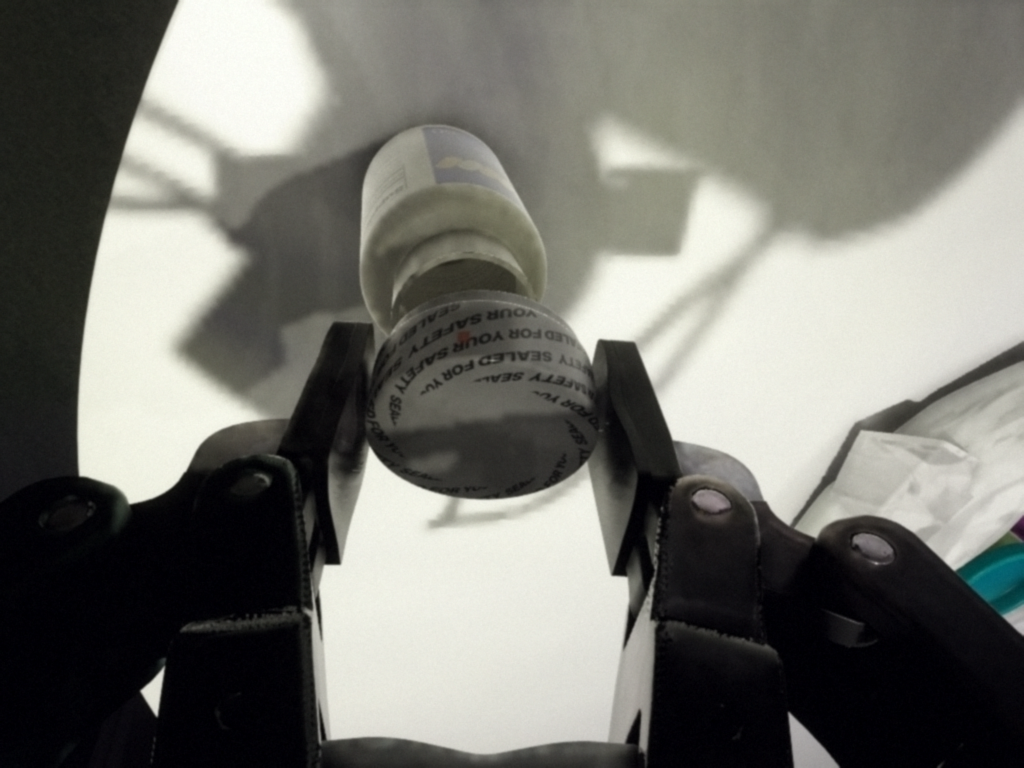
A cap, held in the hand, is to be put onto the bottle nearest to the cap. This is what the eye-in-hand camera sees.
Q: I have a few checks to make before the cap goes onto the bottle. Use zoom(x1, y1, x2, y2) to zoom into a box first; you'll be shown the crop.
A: zoom(240, 60, 690, 510)
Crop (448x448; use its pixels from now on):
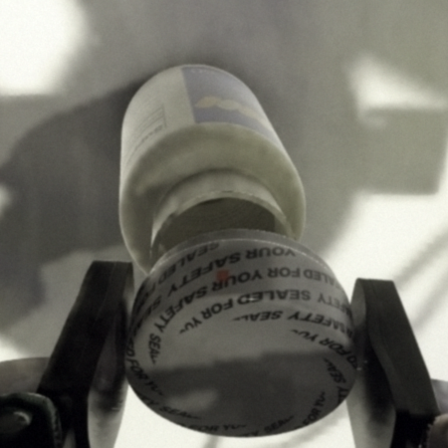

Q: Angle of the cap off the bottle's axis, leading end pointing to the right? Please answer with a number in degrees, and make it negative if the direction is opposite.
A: 12

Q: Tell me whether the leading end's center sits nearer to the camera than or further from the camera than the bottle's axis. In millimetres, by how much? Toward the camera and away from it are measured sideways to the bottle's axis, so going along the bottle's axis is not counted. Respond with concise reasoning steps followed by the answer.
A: Leading end at (243, 303), bottle at (225, 261)
Gap along the axis ≈ 23.7 mm
Pushed straight on, it lands at (227, 244)
Its miss has a component of 15.6 px nearer to the camera
Scale that way ≈ 3.99 px/mm
Offset = 15.6 / 3.99 = 3.9 mm
Answer: 3.9 mm nearer

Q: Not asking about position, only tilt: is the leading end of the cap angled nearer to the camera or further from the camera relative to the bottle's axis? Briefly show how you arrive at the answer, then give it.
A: Leading end at (243, 303)
10 mm back along its center line: (242, 344)
If it were straight, that would be at (251, 334)
The difference has a component of 8.7 px further from the camera
At about 4.5 px/mm, that's 8.7 / 4.5 = 1.9 mm
Its tail end leans asin(1.9 / 10) = 11° that way, so its leading end points nearer to the camera
Answer: nearer

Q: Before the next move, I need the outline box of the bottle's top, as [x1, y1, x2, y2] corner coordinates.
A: [149, 191, 297, 322]

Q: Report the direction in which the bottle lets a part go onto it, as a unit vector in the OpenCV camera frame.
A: [-0.18, -0.57, 0.80]

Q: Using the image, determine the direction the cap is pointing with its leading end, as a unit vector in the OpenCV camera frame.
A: [0.00, -0.75, 0.66]

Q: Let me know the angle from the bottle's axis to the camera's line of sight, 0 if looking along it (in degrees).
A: 30

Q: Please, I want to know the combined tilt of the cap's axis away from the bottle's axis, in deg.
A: 17
